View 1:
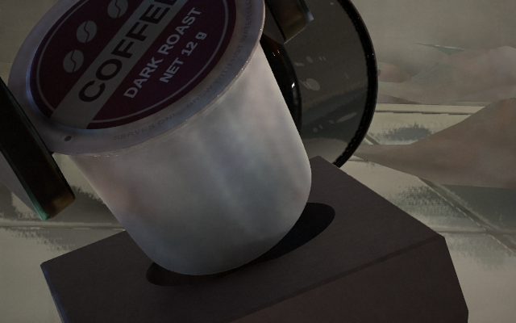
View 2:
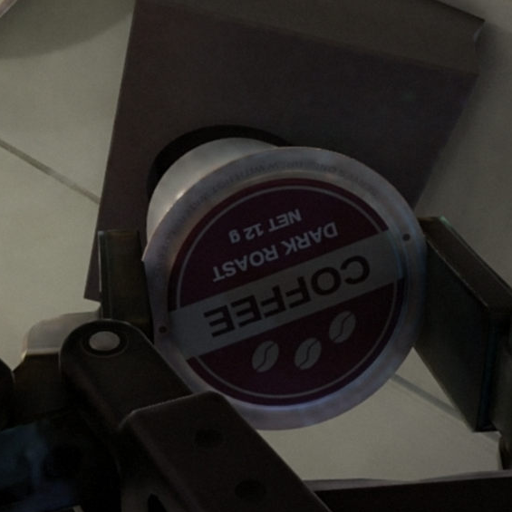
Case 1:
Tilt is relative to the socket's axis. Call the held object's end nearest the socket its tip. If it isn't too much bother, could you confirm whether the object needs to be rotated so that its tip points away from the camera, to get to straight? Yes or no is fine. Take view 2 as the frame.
No
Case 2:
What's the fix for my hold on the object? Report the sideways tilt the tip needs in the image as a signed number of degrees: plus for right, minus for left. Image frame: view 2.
14°
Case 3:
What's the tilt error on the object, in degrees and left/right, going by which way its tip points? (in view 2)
14° left
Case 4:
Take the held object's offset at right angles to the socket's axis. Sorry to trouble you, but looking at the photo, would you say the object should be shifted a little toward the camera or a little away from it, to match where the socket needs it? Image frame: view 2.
away
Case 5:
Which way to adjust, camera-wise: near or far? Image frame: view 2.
Far.
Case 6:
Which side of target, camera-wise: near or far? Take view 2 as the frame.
Near.
